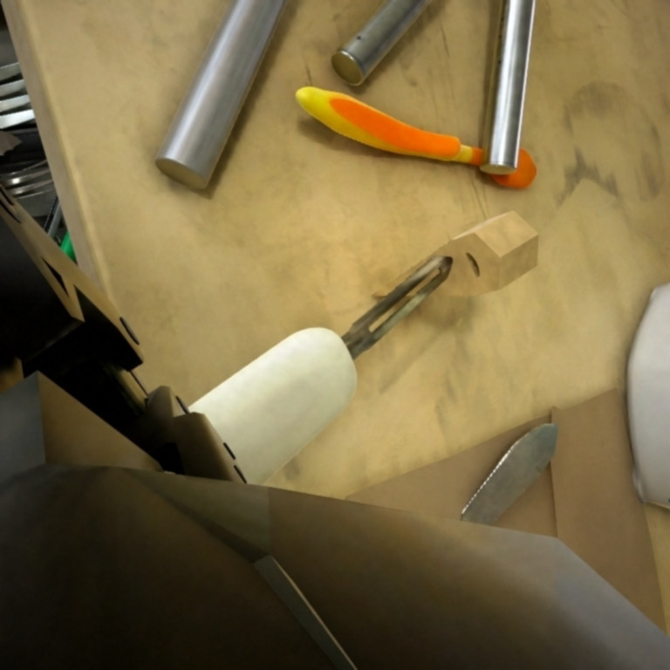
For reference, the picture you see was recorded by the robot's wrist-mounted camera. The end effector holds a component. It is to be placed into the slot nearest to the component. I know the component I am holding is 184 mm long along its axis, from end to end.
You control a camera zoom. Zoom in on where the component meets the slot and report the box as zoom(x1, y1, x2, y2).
zoom(390, 180, 520, 310)
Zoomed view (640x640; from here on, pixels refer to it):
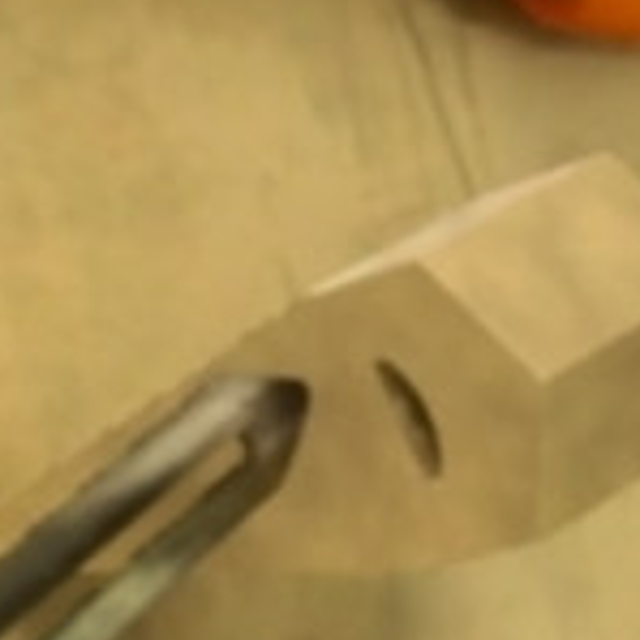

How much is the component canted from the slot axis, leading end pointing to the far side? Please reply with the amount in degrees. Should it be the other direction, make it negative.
+6

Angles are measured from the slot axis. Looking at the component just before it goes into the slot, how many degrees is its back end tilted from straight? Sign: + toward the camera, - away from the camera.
+6°

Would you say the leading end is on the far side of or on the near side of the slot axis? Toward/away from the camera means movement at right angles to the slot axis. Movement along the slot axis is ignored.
far side

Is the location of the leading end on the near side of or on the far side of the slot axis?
far side
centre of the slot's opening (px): [415, 419]
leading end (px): [306, 388]
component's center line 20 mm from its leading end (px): [160, 505]
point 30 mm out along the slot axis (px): [151, 576]
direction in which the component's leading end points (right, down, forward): [0.63, -0.49, 0.60]

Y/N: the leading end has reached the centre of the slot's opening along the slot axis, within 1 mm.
no
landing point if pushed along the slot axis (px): [364, 355]
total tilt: 9 deg
